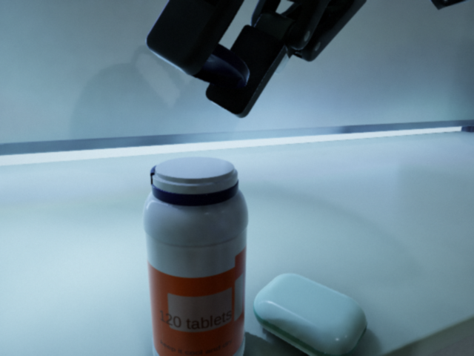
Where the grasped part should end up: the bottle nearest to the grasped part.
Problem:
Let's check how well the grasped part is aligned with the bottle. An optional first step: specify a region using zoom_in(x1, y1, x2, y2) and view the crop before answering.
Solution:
zoom_in(70, 0, 300, 230)
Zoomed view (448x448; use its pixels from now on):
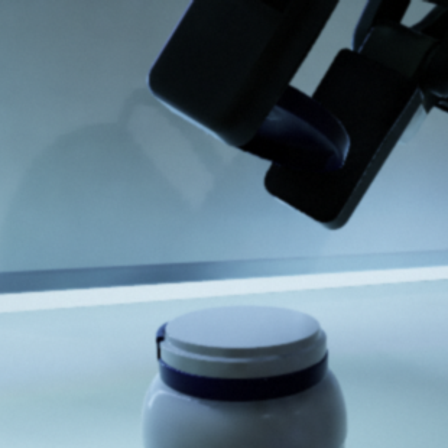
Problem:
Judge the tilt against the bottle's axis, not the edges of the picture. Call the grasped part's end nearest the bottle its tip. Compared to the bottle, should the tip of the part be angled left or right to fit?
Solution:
Right.
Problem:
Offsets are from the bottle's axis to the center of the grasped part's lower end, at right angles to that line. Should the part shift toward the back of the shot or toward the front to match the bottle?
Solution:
Toward the back
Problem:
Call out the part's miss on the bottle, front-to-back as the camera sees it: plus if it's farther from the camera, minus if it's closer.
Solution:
-4 mm
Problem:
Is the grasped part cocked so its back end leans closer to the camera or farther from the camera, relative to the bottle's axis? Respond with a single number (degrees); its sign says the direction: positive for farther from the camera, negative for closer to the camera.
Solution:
16.8
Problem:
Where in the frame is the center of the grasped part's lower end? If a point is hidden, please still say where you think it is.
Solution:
(250, 129)
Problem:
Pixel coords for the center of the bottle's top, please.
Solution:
(243, 323)
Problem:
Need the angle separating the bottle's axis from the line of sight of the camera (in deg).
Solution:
73.8°
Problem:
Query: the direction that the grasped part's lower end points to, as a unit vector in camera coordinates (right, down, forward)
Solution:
[-0.34, 0.94, -0.02]
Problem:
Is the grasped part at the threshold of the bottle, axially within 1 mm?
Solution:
No
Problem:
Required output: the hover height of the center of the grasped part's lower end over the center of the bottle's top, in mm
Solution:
42 mm
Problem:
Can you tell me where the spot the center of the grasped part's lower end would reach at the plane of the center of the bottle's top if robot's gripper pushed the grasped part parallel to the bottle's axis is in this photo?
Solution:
(253, 328)
